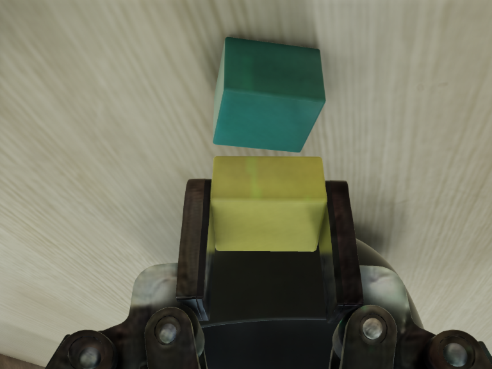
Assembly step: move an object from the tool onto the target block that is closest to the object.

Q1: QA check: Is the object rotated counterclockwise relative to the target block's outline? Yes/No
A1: Yes

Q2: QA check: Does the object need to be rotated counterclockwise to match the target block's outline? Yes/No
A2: No

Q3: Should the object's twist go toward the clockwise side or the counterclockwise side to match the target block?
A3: clockwise

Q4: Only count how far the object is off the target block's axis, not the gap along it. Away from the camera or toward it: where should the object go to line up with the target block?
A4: Away from it

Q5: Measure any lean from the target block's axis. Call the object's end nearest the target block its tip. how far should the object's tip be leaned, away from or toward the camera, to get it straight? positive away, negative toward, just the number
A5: -8°

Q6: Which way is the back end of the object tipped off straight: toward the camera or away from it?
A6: The back end is tipped toward the camera.

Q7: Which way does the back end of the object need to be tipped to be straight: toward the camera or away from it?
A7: The back end needs to be tipped away from the camera.
